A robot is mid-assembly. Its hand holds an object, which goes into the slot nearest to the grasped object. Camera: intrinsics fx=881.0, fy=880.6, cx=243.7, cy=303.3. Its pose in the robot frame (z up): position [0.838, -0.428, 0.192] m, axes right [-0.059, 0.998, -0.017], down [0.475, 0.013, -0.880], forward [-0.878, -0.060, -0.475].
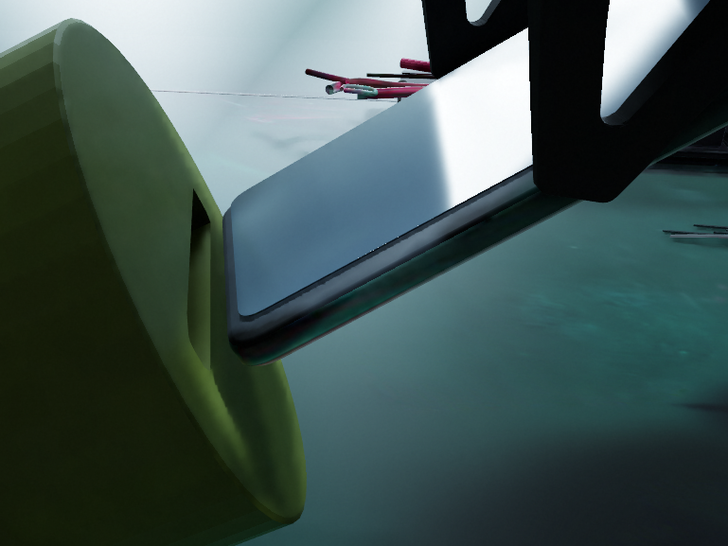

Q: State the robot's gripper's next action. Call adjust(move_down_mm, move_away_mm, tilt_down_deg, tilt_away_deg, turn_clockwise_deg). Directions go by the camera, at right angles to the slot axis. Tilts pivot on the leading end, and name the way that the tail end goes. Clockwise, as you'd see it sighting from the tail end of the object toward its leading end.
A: adjust(-6.0, -2.9, 5, 2, 0)

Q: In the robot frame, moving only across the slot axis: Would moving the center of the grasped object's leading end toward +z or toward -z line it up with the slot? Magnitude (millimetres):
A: 6.0 mm +z

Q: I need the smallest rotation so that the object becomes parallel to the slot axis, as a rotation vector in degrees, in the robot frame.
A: [-5, 0, 0]

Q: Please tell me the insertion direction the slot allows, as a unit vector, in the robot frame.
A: [0.08, -0.91, -0.42]

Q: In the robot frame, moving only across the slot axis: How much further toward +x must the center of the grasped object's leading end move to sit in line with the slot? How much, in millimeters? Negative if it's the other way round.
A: 0.4
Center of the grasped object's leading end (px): (229, 282)
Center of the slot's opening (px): (200, 267)
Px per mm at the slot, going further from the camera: 0.9
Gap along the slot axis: 4.3 mm
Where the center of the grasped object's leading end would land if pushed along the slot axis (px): (212, 289)
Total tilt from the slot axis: 5.3°
